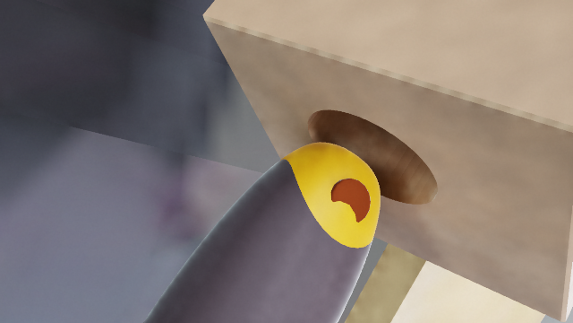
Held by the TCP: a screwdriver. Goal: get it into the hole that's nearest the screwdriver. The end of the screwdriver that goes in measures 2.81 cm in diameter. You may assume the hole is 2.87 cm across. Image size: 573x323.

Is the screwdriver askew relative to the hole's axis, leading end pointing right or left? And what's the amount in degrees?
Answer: 0°
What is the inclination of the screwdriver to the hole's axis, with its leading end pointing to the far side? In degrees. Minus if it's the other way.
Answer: -1
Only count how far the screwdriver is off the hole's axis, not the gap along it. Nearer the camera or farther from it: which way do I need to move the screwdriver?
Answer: Nearer the camera.
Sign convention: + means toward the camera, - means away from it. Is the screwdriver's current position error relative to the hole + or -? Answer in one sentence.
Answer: The error is -.
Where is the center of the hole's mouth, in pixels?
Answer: (370, 159)
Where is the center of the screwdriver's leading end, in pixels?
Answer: (349, 160)
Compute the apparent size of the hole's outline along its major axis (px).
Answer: 149 px
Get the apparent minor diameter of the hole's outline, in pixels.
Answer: 60 px
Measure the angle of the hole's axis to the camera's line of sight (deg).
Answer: 67°
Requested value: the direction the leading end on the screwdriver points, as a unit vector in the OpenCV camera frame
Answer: [0.54, -0.78, 0.32]
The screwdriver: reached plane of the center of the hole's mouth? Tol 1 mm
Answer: Yes
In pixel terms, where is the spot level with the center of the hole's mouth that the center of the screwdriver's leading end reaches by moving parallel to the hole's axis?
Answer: (350, 158)
